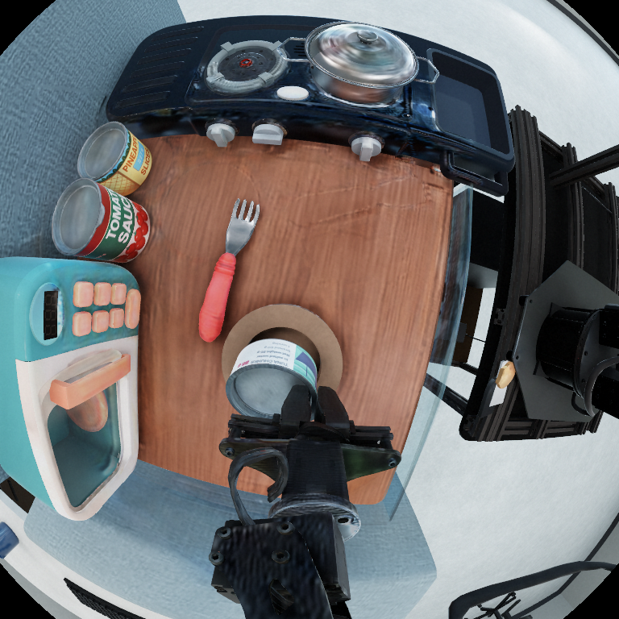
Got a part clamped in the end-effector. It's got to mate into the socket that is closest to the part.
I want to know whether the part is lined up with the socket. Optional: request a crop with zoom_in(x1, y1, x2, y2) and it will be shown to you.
zoom_in(220, 290, 390, 460)
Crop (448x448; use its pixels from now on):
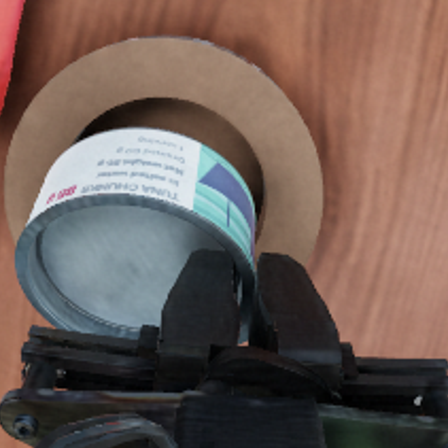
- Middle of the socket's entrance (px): [160, 201]
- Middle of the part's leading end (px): [148, 212]
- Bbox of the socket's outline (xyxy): [57, 97, 266, 298]
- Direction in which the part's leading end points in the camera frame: [0.04, -0.48, 0.88]
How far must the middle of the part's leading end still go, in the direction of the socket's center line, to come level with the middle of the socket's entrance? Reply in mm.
Can't tell exactly from this far: about 0 to 19 mm. A closer look would help.
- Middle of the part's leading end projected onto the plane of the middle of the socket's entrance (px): [152, 200]
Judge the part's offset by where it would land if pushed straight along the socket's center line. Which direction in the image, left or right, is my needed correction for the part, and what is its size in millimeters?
Right, 2.7 mm
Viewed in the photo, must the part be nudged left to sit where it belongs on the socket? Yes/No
No
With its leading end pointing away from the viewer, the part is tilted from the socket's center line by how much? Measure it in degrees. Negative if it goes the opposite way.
-25
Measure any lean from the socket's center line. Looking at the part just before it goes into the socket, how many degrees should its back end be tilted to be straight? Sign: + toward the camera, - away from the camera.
+25°
